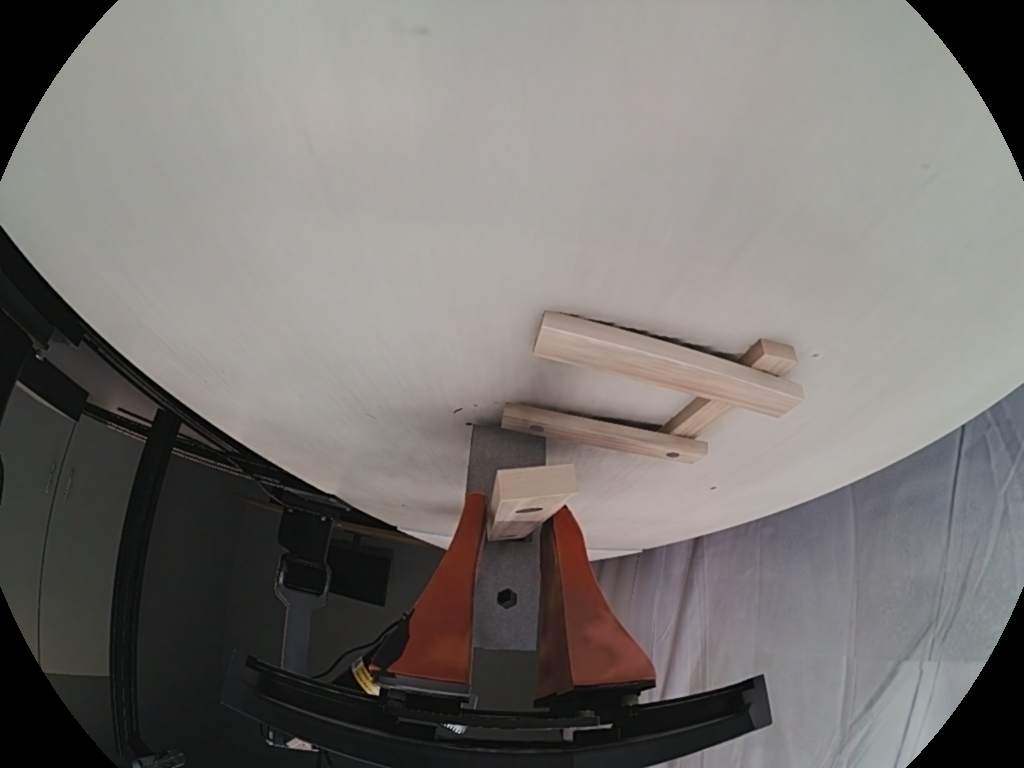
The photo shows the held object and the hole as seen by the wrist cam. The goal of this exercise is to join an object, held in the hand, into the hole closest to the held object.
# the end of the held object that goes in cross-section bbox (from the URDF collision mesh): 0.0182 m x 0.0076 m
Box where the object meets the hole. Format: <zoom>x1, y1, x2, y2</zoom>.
<zoom>430, 460, 550, 580</zoom>
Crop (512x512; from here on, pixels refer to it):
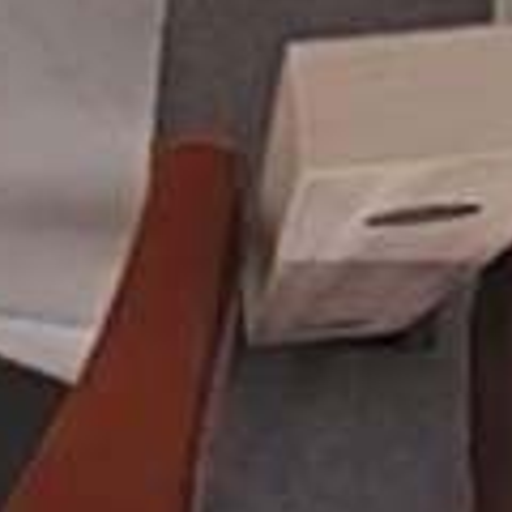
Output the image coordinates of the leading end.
[321, 308]
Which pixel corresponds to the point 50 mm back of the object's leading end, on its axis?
[358, 251]
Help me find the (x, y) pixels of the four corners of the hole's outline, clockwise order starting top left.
[263, 248], [441, 262], [436, 351], [255, 338]
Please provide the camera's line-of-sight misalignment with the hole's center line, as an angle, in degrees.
8°
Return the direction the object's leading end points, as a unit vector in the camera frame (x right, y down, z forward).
[-0.08, 0.47, 0.88]
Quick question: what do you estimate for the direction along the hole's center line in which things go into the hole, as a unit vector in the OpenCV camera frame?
[-0.10, 0.46, 0.88]
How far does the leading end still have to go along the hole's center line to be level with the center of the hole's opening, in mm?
Can't tell exactly from nearly end-on: probably 0 to 20 mm. A side view would settle it.
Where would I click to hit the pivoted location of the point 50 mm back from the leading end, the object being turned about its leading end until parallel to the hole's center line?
[367, 256]
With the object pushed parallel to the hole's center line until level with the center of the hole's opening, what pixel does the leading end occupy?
[318, 311]
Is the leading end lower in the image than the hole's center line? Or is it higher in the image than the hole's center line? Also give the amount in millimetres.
Lower, 1 mm
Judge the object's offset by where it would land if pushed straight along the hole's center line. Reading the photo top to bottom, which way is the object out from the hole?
Toward the bottom
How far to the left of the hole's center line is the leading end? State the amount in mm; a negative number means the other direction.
+4
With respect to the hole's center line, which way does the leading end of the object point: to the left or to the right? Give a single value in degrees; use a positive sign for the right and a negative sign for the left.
+1
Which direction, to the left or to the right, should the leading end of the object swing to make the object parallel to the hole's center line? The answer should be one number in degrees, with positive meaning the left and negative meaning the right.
+1
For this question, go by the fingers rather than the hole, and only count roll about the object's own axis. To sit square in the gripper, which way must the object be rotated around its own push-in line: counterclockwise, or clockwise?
It must be rotated clockwise, by 10 degrees.
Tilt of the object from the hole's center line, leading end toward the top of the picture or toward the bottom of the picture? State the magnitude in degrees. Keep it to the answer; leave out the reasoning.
Down, 1°
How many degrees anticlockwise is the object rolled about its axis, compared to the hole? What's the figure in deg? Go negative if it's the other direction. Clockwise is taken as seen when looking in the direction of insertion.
+10
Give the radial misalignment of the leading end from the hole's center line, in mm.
4 mm
